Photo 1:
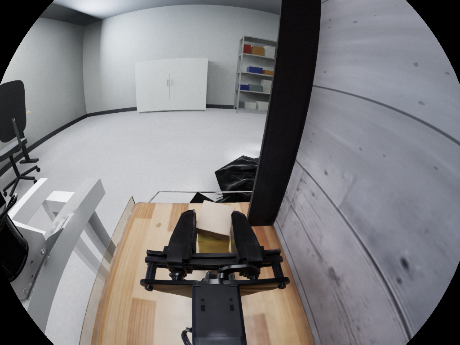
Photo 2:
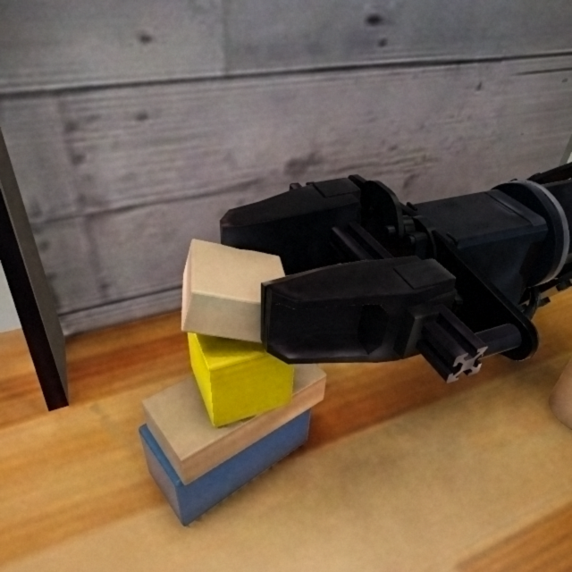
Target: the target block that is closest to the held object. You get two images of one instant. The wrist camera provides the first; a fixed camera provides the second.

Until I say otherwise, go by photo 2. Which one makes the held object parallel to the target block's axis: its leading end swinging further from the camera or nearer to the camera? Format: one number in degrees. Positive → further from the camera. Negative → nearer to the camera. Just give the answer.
5
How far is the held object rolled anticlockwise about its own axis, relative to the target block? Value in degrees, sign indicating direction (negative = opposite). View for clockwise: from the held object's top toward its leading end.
-15
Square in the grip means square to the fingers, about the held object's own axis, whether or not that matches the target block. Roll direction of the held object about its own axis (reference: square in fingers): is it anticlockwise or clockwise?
clockwise
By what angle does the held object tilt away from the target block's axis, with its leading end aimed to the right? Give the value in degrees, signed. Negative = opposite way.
-16
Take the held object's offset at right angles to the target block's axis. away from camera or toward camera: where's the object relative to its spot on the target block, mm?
away from camera, 1.0 mm
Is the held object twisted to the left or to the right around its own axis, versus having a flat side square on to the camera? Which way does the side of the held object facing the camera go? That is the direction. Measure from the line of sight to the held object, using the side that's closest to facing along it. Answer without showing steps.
right
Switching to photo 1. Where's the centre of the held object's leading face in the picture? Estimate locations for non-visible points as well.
(215, 223)
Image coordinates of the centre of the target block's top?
(213, 229)
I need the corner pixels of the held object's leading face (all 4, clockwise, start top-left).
(204, 207), (233, 213), (227, 241), (195, 233)
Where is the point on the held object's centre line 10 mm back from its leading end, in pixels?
(215, 219)
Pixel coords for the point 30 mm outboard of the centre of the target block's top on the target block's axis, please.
(213, 206)
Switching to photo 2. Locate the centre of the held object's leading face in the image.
(229, 309)
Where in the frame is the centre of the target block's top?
(238, 324)
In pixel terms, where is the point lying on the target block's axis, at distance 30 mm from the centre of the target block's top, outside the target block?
(235, 243)
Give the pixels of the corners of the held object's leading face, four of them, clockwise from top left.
(182, 275), (267, 290), (280, 346), (180, 332)
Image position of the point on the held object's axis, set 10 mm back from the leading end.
(237, 282)
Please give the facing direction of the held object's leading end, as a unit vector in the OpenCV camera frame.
[-0.30, 0.82, 0.49]
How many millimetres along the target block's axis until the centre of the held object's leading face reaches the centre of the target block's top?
5.5 mm
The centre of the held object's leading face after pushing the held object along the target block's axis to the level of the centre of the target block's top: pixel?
(229, 322)
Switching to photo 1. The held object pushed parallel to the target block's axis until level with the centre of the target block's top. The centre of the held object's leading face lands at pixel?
(215, 227)
